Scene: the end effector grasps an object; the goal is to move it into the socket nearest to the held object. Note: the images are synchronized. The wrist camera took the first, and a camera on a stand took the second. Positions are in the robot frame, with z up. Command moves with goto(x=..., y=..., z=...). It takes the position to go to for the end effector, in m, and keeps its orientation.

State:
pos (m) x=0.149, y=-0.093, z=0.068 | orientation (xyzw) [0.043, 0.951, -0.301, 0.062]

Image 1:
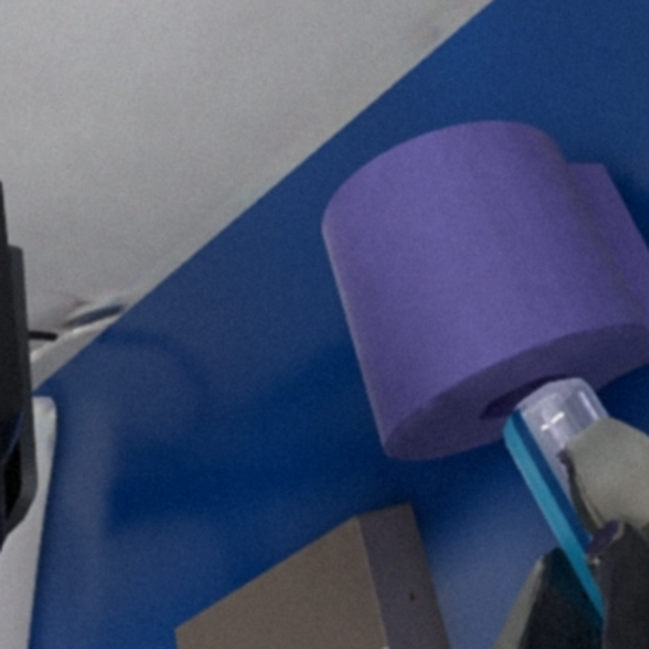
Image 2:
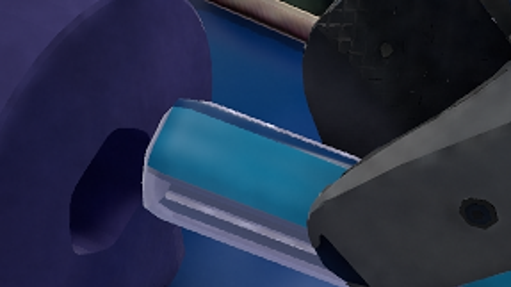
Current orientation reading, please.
[0.043, 0.951, -0.301, 0.062]

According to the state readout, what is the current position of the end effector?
x=0.149, y=-0.093, z=0.068
